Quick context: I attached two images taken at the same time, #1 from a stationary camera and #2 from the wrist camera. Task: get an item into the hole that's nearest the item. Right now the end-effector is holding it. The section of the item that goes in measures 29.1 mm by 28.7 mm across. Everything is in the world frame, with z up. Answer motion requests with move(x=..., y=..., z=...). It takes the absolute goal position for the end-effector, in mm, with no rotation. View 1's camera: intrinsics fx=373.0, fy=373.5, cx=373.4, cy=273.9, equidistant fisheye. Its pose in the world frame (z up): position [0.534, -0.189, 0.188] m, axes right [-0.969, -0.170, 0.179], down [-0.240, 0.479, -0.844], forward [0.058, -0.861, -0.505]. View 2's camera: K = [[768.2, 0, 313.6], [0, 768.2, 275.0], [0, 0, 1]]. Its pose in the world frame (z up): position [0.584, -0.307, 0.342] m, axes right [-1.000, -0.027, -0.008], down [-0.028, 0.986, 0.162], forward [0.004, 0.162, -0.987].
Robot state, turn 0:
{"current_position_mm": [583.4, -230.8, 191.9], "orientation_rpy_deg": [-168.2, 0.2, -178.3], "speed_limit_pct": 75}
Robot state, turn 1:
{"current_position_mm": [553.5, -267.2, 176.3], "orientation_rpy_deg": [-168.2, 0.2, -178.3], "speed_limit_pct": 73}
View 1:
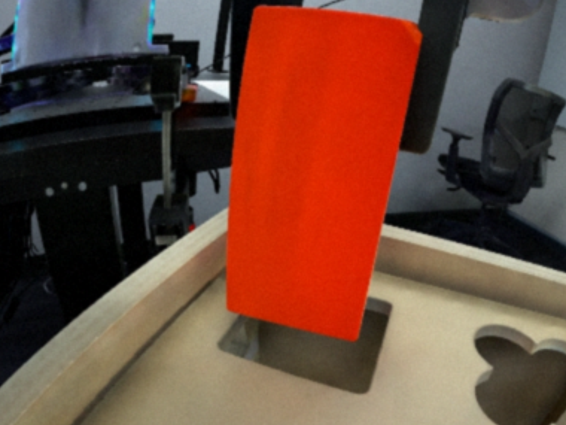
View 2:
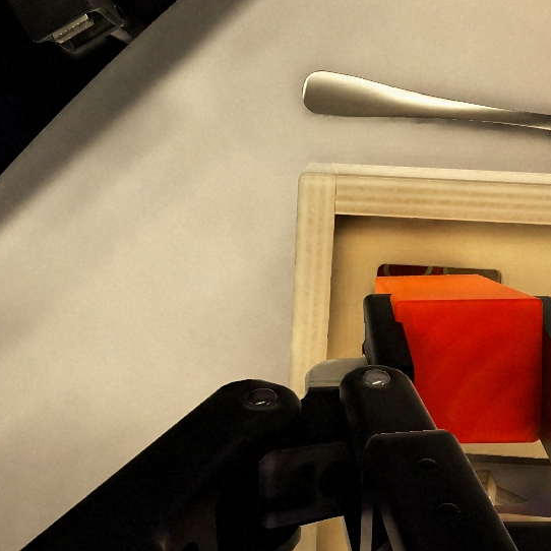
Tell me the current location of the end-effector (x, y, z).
[553.5, -267.2, 176.3]

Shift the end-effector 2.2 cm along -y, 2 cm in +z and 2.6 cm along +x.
move(x=579.5, y=-289.2, z=196.3)
